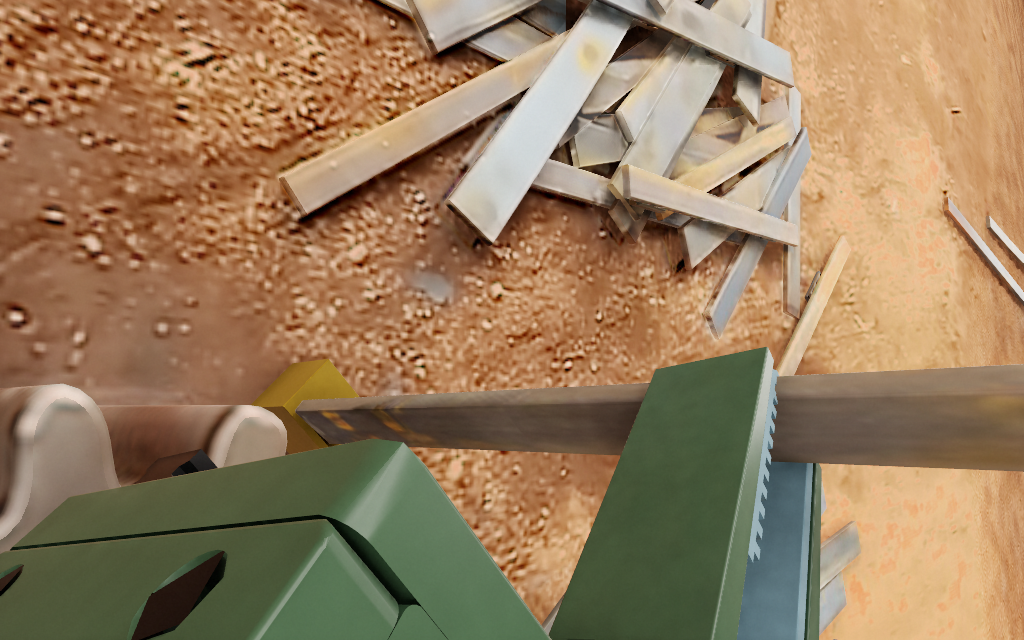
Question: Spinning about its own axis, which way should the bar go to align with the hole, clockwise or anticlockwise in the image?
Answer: It should go clockwise.
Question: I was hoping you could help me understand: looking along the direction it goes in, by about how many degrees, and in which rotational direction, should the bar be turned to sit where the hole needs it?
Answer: 6° clockwise
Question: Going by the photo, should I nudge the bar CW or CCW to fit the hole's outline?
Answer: Nudge it 6° CW.
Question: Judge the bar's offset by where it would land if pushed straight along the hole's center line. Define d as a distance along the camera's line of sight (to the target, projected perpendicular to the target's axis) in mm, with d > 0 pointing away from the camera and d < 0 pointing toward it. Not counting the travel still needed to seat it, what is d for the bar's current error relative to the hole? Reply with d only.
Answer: -3
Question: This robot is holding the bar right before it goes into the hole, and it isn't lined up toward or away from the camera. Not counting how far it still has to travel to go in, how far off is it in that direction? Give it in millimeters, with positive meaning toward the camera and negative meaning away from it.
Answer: +3 mm
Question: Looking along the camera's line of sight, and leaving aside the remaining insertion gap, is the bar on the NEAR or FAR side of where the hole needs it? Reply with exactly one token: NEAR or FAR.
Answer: NEAR
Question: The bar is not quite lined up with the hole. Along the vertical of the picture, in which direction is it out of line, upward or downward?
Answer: Upward
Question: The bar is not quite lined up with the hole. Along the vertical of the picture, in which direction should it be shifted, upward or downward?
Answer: Downward
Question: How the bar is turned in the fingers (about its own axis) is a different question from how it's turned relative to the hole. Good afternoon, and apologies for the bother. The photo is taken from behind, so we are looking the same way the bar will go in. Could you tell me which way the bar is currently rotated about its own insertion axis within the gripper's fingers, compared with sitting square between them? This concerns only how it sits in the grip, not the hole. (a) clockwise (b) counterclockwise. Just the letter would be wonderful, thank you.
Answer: b
